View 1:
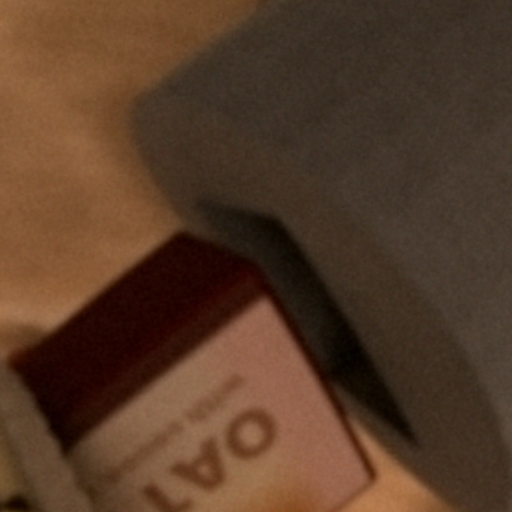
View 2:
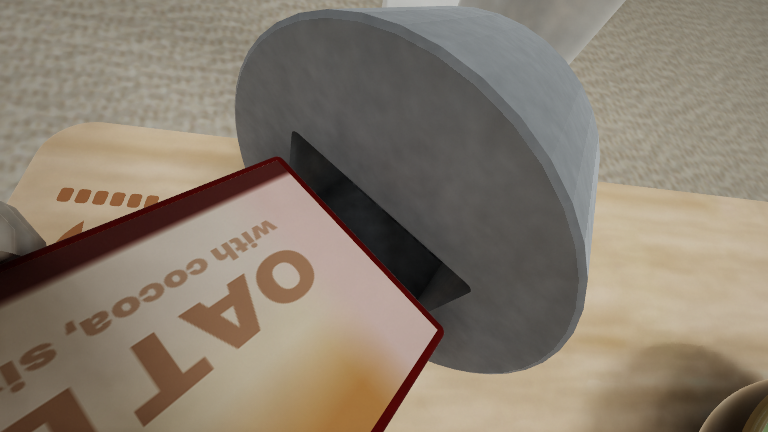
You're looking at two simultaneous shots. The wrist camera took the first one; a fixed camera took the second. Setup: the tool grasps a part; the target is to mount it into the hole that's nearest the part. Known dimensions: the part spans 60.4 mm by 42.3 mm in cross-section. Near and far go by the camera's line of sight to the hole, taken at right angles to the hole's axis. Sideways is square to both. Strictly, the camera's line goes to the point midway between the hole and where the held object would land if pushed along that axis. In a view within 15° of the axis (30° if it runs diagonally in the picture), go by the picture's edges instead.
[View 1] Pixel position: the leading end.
(284, 347)
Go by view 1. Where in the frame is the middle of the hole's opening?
(310, 319)
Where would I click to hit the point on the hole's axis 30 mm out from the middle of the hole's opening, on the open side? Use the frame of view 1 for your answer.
(209, 409)
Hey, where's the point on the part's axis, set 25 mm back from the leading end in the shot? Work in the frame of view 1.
(195, 416)
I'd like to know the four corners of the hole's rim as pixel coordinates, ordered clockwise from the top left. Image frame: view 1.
(190, 199), (279, 217), (424, 453), (326, 378)
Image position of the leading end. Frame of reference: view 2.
(340, 265)
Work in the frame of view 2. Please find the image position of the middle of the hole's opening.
(355, 243)
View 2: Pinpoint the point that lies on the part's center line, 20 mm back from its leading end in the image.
(283, 312)
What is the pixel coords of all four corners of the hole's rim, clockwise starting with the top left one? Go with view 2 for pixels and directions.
(292, 127), (474, 290), (400, 325), (285, 215)
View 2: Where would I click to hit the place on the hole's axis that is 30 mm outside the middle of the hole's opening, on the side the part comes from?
(278, 314)
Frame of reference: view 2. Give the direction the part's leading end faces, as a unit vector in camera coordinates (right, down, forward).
[0.63, -0.49, 0.60]
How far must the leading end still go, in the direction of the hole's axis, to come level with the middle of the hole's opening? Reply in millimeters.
8.5 mm
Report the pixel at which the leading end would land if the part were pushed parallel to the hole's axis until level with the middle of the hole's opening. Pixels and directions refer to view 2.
(358, 248)
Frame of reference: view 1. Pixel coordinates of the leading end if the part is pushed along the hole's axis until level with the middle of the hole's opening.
(311, 323)
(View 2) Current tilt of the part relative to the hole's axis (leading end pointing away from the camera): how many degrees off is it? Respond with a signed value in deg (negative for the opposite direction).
-2
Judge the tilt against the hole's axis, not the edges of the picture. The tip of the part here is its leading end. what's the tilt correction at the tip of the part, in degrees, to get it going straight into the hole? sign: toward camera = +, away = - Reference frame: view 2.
-2°
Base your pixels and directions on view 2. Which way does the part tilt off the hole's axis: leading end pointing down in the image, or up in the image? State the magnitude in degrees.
4° down
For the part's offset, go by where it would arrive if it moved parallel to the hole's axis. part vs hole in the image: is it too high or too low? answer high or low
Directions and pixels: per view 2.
low
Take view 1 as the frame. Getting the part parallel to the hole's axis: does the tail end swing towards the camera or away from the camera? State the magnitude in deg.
1° away
